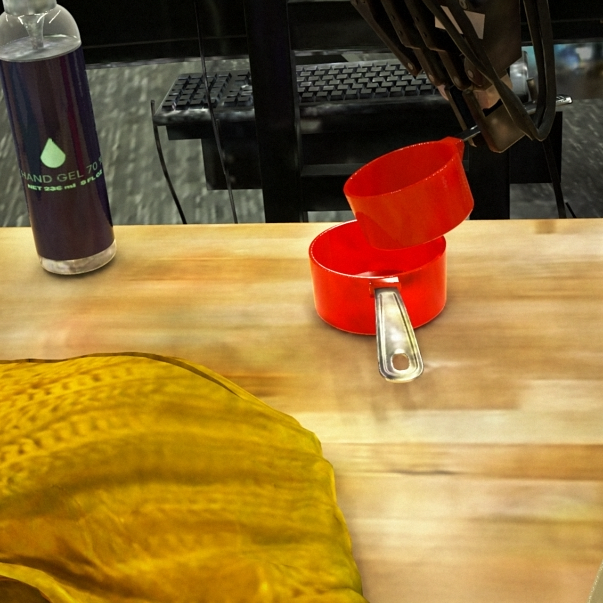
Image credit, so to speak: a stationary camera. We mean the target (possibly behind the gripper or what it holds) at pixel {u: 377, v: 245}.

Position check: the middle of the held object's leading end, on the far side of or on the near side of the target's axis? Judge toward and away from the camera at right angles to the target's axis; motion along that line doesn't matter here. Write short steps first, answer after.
Bottom at x=420, y=223, target at x=377, y=245
Gap along the axis ≈ 10.4 mm
Pushed straight in, it lands at x=421, y=240
Its miss has a component of 2.7 px to the far side
Scale that way ≈ 0.84 px/mm
Offset = 2.7 / 0.84 = 3.2 mm
So: far side
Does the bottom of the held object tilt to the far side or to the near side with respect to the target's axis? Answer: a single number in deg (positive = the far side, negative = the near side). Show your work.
If it were straight, the held object would be seen about 65° from end-on
It's seen about 68° from end-on
Its back end leans 68 - 65 = 3° to the far side, so its bottom points to the near side
So: -3
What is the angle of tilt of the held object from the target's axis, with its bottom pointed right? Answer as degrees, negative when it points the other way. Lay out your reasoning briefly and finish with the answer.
Bottom at x=420, y=223
30 mm back along its center line: x=401, y=172
If it were straight, that would be at x=418, y=170
The difference has a component of 17.3 px left
At about 1.95 px/mm, that's 17.3 / 1.95 = 8.9 mm
Its back end leans asin(8.9 / 30) = 17° that way, so its bottom points right
So: 17
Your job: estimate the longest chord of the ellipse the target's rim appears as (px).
130 px
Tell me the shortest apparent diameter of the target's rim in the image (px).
58 px
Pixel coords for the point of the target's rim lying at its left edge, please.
x=311, y=249
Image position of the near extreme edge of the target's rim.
x=377, y=276
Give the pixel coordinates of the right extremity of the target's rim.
x=442, y=242
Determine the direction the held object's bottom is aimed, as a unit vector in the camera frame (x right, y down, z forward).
[0.37, 0.84, 0.39]
